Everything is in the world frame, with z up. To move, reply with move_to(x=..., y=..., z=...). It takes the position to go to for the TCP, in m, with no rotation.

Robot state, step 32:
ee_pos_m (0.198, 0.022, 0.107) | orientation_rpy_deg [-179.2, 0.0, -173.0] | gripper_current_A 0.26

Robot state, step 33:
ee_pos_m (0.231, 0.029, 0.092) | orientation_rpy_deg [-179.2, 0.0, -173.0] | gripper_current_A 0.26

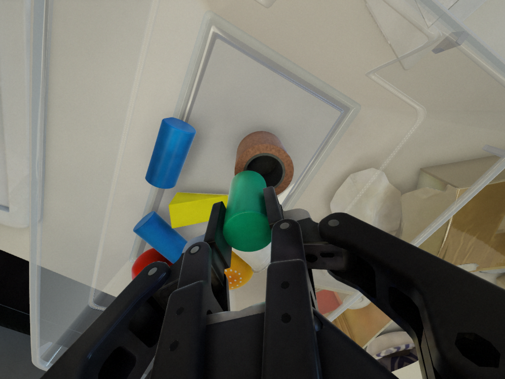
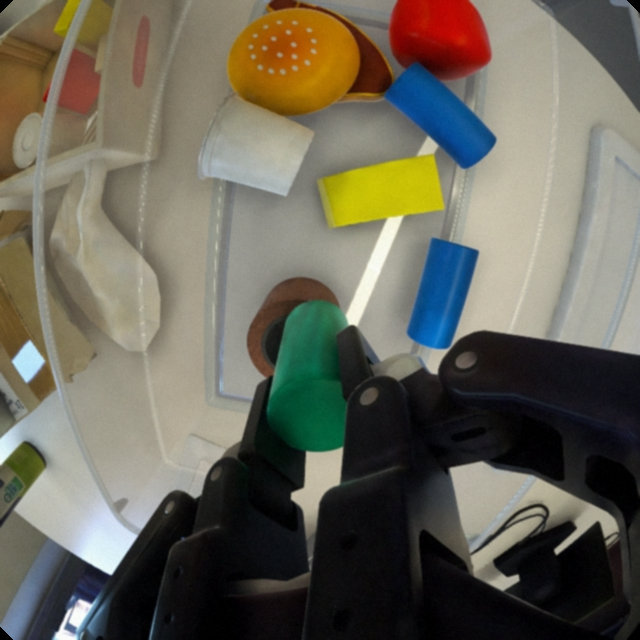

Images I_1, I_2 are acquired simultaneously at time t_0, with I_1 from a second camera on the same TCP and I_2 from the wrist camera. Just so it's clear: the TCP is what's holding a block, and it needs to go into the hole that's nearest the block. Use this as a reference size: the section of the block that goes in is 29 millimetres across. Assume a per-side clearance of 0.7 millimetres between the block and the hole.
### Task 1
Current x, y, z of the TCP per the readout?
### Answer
(0.231, 0.029, 0.092)
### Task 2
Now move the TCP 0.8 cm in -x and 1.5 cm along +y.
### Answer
move_to(x=0.223, y=0.044, z=0.092)
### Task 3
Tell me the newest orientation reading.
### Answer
[-179.2, 0.0, -173.0]
